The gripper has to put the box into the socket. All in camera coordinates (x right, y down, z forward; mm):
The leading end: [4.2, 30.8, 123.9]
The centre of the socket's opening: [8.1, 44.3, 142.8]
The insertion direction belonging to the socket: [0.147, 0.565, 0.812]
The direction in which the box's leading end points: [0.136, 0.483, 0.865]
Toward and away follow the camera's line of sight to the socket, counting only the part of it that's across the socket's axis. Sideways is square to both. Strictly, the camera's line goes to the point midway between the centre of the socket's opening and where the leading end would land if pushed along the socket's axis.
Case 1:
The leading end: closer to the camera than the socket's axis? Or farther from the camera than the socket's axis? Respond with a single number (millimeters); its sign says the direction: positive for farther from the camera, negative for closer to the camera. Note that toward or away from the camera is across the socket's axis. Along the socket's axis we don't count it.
0.4
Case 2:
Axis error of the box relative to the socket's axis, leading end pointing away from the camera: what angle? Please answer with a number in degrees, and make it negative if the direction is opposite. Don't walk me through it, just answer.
5
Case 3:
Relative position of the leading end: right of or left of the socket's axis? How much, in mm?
left, 0.4 mm
